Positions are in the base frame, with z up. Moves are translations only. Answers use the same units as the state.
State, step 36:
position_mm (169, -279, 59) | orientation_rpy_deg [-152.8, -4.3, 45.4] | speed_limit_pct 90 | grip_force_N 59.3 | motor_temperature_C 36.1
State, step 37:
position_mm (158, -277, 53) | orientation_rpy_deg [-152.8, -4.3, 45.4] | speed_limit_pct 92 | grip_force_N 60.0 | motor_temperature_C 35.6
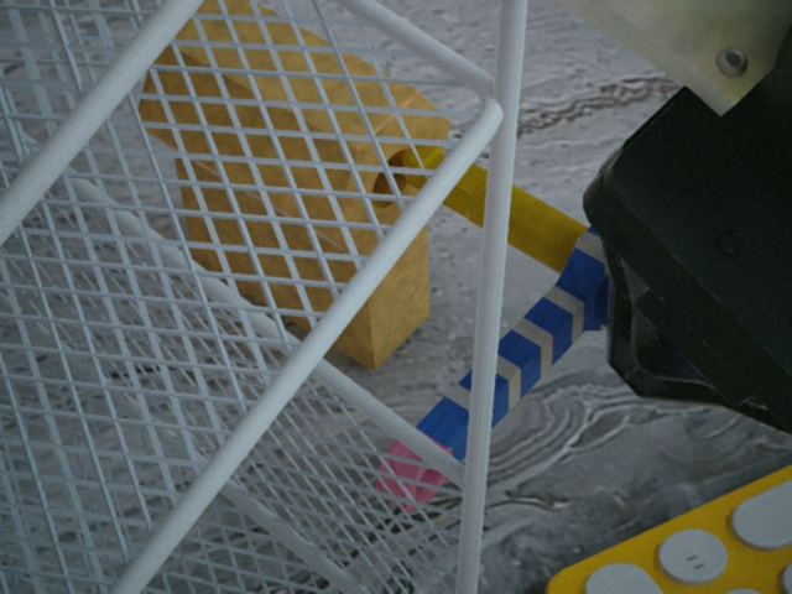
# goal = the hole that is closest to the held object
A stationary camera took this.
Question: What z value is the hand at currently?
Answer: 53
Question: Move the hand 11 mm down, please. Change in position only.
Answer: (0, 0, -11)
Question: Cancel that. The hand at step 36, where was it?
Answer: (169, -279, 59)
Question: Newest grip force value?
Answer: 60.0 N
